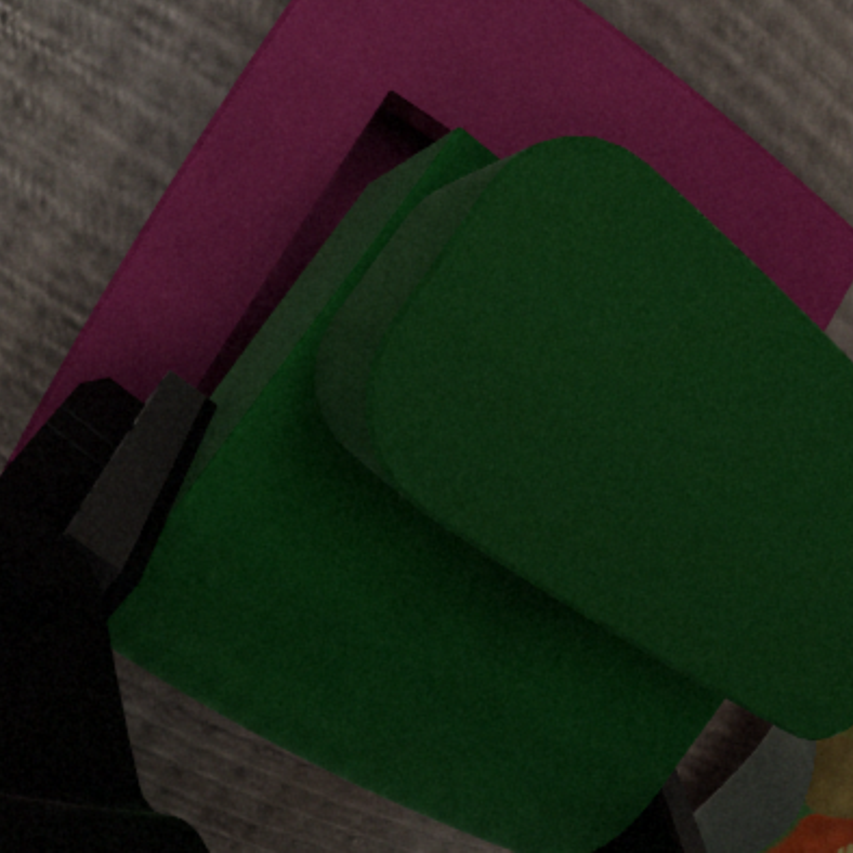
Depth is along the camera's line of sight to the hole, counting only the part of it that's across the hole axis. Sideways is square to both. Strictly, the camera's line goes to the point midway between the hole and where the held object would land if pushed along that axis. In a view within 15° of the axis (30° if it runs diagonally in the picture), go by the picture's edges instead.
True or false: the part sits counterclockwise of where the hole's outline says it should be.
False.
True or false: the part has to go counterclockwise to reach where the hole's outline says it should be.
True.
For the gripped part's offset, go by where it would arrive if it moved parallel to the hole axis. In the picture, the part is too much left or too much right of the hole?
Too much left
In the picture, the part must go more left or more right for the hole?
More right
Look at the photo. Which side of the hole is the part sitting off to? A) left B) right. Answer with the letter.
A
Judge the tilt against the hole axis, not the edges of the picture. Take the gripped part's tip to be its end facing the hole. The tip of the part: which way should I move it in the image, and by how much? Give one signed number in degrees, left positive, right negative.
-11°
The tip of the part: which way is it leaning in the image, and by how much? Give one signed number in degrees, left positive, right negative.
11°
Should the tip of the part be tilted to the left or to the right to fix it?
The tip should be tilted to the right.
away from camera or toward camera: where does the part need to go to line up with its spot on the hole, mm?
toward camera, 7 mm
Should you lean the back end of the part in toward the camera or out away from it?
away
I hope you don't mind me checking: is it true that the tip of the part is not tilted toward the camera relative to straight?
Yes
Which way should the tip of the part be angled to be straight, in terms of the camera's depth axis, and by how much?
Toward the camera, 7°
